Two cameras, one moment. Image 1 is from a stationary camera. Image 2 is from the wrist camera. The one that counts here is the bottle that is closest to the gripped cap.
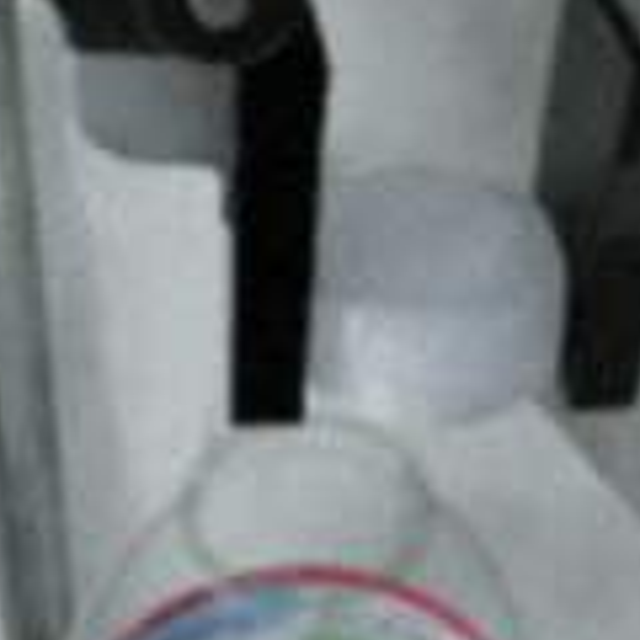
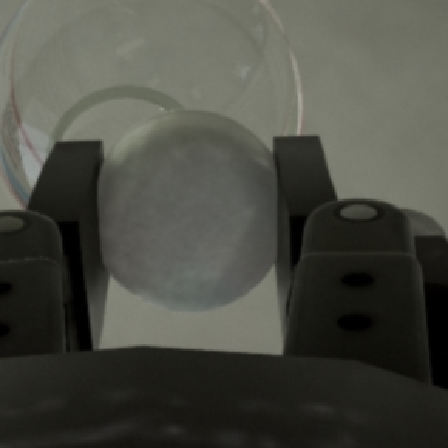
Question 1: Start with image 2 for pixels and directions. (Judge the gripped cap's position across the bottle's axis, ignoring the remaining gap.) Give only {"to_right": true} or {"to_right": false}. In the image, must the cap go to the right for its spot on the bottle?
{"to_right": false}

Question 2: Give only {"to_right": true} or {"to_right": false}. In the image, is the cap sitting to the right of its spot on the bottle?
{"to_right": true}
